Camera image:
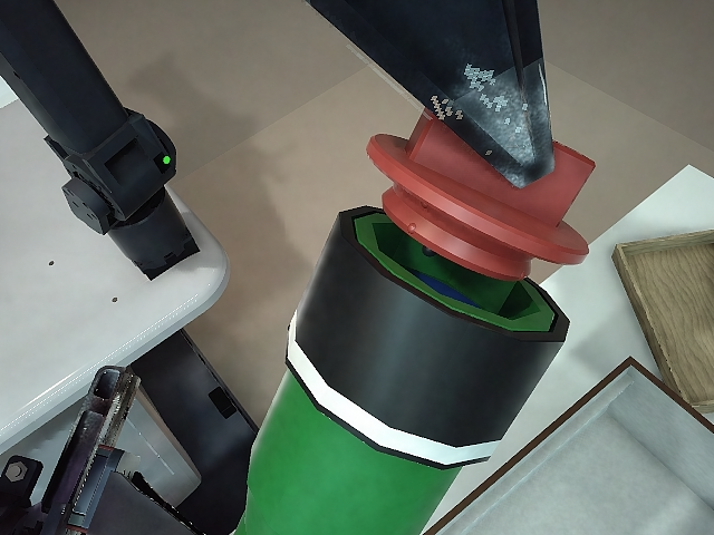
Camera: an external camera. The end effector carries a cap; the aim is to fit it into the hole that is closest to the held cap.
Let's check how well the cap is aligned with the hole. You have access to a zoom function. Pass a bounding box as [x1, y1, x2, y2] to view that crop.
[320, 130, 620, 430]
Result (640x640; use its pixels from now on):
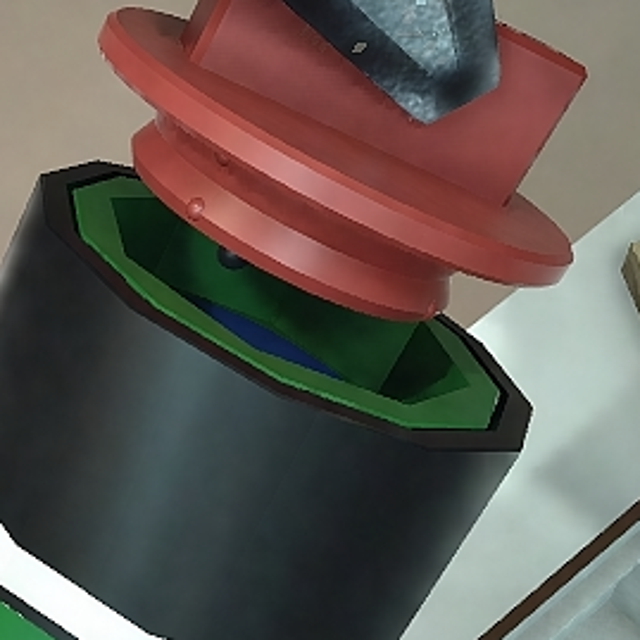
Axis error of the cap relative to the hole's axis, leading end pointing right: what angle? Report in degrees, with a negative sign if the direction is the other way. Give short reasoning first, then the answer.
Leading end at [282, 228]
10 mm back along its center line: [324, 153]
If it were straight, that would be at [322, 152]
The difference has a component of 2.4 px right
At about 8.85 px/mm, that's 2.4 / 8.85 = 0.3 mm
Its back end leans asin(0.3 / 10) = 2° that way, so its leading end points left
Answer: -2
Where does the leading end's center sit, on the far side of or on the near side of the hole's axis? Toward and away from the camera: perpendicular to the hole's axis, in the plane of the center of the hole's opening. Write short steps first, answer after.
Leading end at [282, 228], hole at [287, 289]
Gap along the axis ≈ 4.8 mm
Pushed straight in, it lands at [264, 263]
Its miss has a component of 12.4 px to the far side
Scale that way ≈ 2.43 px/mm
Offset = 12.4 / 2.43 = 5.1 mm
Answer: far side
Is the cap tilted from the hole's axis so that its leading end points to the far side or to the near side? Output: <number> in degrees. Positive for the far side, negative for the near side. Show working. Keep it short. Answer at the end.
If it were straight, the cap would be seen about 76° from end-on
It's seen about 76° from end-on
Its back end leans 76 - 76 = 0°
Answer: 0
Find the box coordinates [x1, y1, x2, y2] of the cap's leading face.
[126, 141, 439, 328]
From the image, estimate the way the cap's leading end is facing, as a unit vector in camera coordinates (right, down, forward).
[-0.42, 0.84, 0.35]
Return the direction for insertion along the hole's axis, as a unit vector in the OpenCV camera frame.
[-0.39, 0.85, 0.36]
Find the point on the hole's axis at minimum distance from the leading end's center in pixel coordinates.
[307, 253]
